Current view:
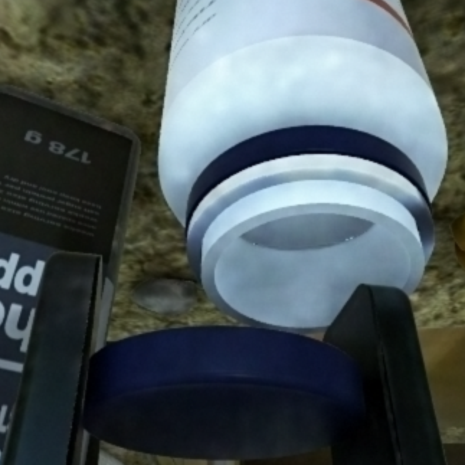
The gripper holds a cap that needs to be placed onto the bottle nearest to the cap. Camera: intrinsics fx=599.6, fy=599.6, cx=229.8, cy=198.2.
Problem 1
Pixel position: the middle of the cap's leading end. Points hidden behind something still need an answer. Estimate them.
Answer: (221, 381)
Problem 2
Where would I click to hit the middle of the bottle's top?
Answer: (311, 277)
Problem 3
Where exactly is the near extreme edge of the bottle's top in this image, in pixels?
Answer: (315, 202)
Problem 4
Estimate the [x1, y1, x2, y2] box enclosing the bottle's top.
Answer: [201, 203, 424, 333]
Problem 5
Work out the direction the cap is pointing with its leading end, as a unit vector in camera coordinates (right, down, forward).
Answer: [0.00, -0.81, 0.59]
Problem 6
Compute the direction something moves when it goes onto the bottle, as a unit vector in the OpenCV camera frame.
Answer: [0.01, -0.73, 0.68]
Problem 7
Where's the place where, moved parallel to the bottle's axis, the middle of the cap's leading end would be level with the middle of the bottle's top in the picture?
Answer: (223, 298)
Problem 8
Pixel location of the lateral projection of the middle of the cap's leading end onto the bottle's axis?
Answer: (320, 361)
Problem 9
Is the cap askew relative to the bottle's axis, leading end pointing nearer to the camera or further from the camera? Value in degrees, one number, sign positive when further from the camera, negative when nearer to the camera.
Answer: -6.8
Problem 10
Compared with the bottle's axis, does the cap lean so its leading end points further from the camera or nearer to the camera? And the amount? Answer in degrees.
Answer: Nearer, 6.8°
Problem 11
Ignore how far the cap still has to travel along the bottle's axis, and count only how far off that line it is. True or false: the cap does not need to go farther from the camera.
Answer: True
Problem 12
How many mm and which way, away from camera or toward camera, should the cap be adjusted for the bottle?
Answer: 4.9 mm toward the camera.
